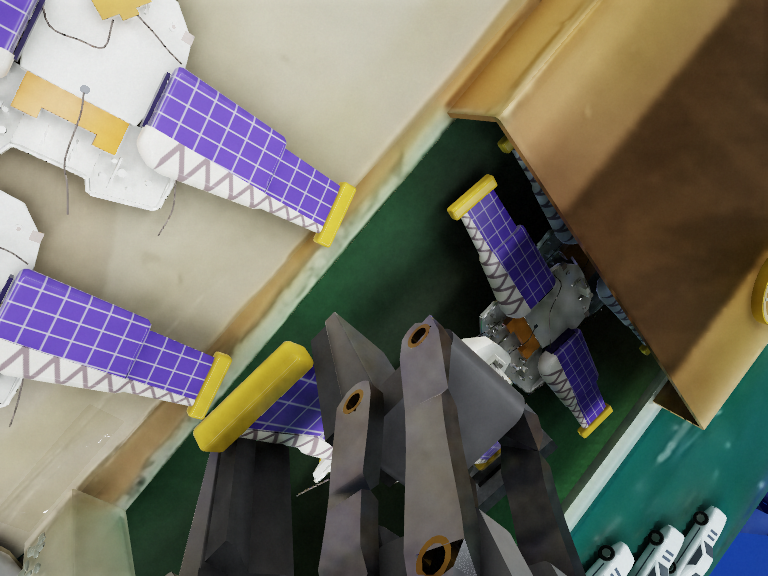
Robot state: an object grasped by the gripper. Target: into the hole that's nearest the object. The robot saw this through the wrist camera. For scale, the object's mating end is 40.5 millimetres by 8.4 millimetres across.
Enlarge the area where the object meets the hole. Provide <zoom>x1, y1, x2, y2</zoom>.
<zoom>440, 420, 560, 540</zoom>
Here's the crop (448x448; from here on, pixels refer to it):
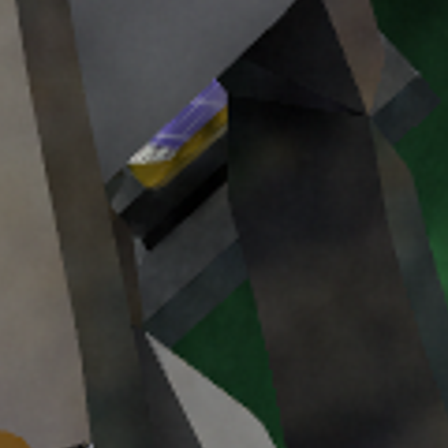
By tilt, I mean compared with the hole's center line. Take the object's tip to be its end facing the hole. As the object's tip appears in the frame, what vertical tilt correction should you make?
Tip tilted down
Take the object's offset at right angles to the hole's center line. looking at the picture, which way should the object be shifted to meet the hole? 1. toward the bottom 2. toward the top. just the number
1
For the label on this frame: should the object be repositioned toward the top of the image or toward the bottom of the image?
Bottom
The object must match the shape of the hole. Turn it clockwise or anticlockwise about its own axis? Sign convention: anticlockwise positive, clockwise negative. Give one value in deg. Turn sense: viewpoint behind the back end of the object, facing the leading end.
2
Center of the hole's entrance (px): (197, 175)
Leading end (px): (220, 109)
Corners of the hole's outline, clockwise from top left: (106, 224), (256, 88), (289, 125), (136, 263)
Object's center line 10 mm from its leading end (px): (208, 106)
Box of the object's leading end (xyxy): [132, 25, 310, 192]
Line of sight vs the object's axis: 14°
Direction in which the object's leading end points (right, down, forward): [0.42, 0.30, 0.85]
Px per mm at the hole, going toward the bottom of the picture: 5.1
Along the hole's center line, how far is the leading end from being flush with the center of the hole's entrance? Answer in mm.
Unclear at this size: probably 0 to 27 mm. A closer look would settle it.
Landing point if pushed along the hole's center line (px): (237, 122)
